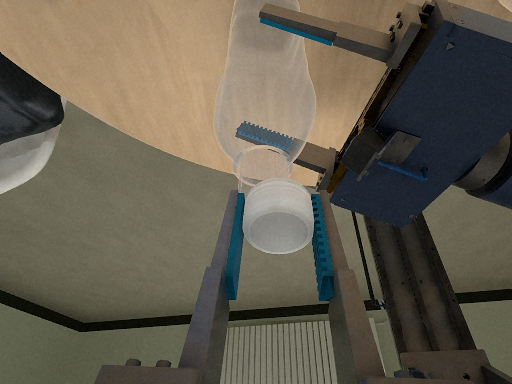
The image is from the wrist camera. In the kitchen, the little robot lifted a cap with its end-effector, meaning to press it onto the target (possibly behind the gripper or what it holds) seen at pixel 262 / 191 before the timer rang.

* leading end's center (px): [278, 201]
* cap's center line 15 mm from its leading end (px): [278, 222]
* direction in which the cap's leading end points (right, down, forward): [0.05, -0.63, 0.77]
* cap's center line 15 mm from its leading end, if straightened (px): [279, 226]
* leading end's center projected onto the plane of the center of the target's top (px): [277, 190]

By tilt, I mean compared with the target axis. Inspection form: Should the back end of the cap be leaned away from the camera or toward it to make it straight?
The back end should be leaned 12° away from the camera.

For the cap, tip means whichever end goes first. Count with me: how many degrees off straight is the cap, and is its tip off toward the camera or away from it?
12 degrees, away from the camera.

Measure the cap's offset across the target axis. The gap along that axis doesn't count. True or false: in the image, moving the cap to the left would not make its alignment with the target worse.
True

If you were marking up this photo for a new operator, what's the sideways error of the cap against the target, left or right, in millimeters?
Right, 7.8 mm

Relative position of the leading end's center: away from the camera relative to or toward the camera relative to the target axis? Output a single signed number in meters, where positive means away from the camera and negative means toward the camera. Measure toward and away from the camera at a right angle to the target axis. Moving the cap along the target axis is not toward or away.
-0.0010
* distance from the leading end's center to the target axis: 0.0079 m
